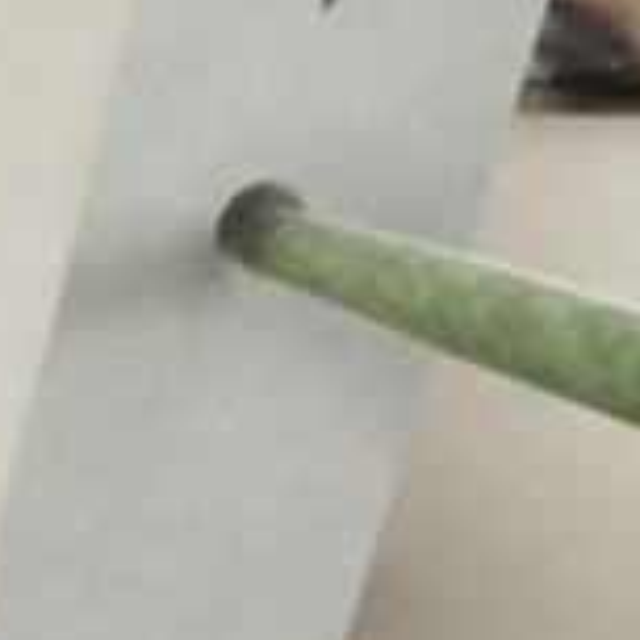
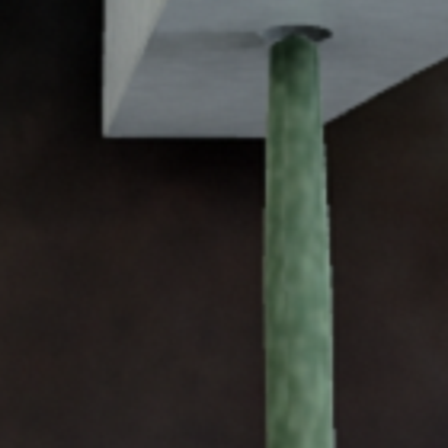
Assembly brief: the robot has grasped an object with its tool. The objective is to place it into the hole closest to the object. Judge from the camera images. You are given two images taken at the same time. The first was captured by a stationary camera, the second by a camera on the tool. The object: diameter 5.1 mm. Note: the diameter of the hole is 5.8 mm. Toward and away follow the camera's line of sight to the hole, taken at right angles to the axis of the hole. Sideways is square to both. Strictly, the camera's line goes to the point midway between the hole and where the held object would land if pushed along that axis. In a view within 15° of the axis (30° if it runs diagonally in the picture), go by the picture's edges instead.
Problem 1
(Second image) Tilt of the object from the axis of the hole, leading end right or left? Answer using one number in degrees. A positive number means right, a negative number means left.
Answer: -1
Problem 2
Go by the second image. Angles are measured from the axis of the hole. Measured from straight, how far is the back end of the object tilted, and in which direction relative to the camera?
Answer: 9°, toward the camera
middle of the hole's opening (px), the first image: (261, 230)
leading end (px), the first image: (260, 237)
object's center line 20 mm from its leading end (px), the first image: (452, 303)
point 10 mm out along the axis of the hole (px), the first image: (348, 290)
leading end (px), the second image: (293, 38)
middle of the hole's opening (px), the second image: (296, 34)
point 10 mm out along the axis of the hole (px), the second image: (295, 148)
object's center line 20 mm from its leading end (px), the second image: (297, 266)
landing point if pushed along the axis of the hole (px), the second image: (293, 35)
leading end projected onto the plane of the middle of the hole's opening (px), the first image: (257, 235)
